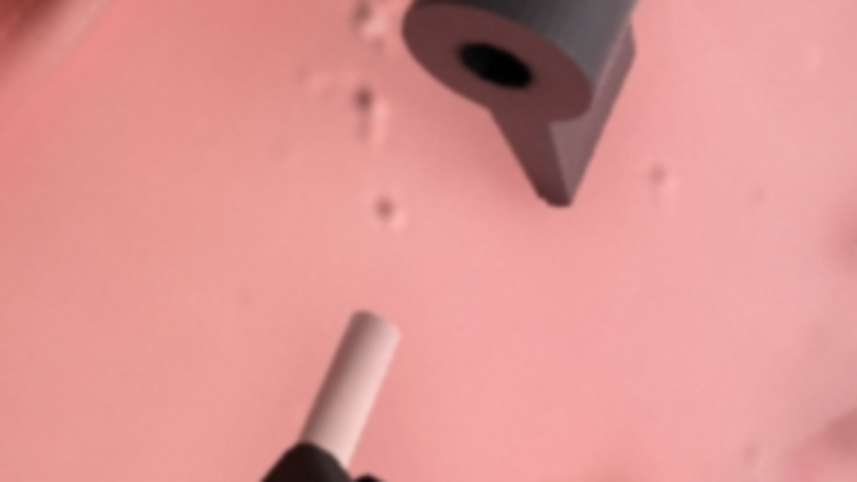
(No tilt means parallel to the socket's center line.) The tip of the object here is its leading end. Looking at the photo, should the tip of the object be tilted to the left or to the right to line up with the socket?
To the right.
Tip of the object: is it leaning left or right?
Left.
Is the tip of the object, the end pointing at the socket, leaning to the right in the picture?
No
